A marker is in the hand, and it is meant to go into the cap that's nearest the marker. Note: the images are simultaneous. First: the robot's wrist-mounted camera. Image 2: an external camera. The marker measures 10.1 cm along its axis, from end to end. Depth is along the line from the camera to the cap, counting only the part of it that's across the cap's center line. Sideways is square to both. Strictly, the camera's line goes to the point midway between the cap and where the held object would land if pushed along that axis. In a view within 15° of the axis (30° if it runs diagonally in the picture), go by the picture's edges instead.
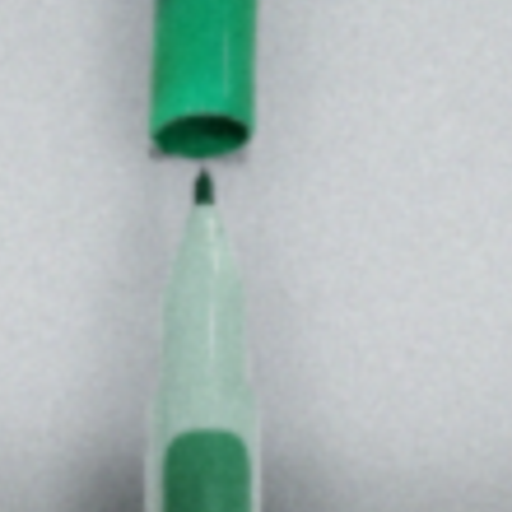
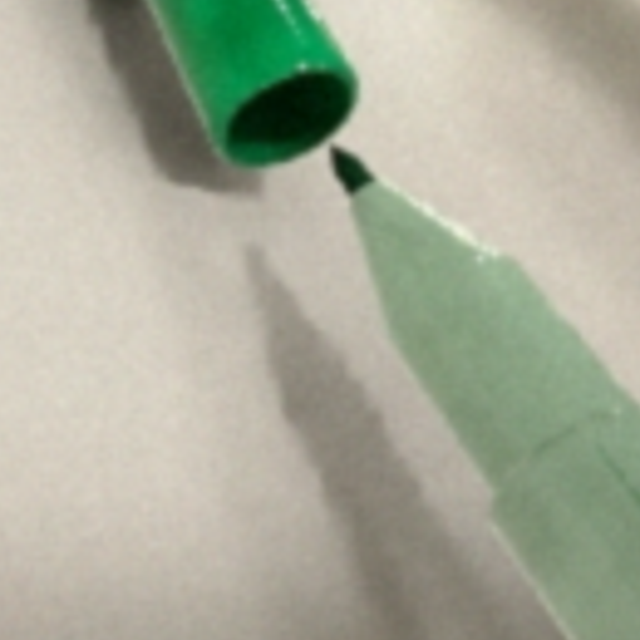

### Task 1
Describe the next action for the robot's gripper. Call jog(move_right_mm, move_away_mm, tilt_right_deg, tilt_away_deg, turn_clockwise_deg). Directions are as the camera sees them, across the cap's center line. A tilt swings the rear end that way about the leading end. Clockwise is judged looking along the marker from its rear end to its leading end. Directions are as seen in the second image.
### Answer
jog(-1.5, 1.1, -7, 5, 0)
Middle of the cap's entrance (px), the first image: (201, 135)
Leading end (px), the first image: (203, 165)
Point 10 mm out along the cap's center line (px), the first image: (200, 235)
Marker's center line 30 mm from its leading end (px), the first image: (203, 452)
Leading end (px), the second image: (329, 143)
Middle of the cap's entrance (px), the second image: (288, 119)
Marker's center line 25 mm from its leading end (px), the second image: (580, 471)
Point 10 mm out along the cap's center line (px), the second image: (352, 238)
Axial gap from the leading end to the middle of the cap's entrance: 4 mm
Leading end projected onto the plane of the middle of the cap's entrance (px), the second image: (305, 100)
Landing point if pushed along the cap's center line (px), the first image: (203, 127)
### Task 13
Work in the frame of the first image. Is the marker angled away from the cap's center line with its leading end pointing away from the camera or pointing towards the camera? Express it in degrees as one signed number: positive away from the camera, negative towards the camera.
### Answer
8
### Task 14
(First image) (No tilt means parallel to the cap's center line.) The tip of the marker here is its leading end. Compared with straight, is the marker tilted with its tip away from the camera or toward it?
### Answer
It's tilted with its tip away from the camera.
